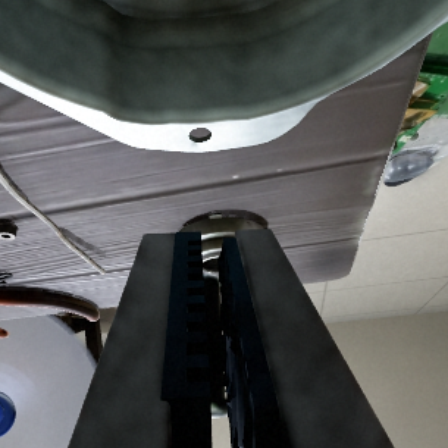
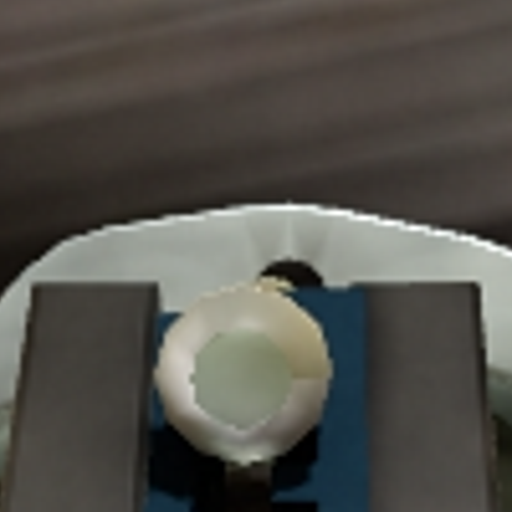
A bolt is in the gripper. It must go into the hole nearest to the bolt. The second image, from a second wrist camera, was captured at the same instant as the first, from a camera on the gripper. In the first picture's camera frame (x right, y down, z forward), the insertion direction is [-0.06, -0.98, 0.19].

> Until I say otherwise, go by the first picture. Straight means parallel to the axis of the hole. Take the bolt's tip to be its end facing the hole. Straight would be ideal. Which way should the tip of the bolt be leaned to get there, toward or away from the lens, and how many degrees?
Toward the lens, 3°

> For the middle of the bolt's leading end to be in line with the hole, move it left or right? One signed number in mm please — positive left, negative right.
-0.3
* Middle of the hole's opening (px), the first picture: x=200, y=135
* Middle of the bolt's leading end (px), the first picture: x=207, y=276
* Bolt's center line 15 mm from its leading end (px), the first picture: x=211, y=354
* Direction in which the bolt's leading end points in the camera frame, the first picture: [-0.04, -0.97, 0.25]
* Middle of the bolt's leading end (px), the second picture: x=266, y=316
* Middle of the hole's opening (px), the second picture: x=289, y=296
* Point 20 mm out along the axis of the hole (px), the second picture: x=271, y=307
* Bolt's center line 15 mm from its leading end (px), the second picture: x=253, y=348
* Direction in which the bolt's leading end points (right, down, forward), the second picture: [0.08, -0.07, 0.99]
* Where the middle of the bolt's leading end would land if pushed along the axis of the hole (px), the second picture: x=294, y=298
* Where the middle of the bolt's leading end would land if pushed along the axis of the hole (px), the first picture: x=198, y=134
